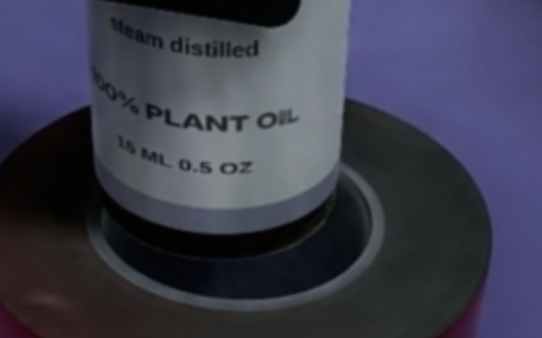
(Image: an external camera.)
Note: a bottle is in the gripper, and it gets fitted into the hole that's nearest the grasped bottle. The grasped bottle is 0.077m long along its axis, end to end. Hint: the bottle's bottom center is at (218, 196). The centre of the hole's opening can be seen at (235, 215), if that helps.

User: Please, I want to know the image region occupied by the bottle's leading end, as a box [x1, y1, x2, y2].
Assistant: [99, 132, 335, 267]
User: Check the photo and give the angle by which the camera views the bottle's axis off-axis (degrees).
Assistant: 55
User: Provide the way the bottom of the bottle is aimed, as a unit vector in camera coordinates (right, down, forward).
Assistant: [-0.11, 0.73, 0.67]
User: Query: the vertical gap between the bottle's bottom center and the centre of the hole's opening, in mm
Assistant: 2.4
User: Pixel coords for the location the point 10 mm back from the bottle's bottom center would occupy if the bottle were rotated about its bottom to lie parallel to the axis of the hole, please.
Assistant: (218, 109)
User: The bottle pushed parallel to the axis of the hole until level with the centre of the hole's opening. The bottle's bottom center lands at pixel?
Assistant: (218, 215)
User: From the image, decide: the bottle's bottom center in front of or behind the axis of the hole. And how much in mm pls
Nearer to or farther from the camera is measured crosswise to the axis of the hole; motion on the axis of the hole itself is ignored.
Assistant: 0.0 mm
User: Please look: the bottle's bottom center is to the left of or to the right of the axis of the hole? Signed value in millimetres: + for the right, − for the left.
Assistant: -1.7
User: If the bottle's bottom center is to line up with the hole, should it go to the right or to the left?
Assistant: Right
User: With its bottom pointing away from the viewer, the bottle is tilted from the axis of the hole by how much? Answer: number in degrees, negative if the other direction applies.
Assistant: -1
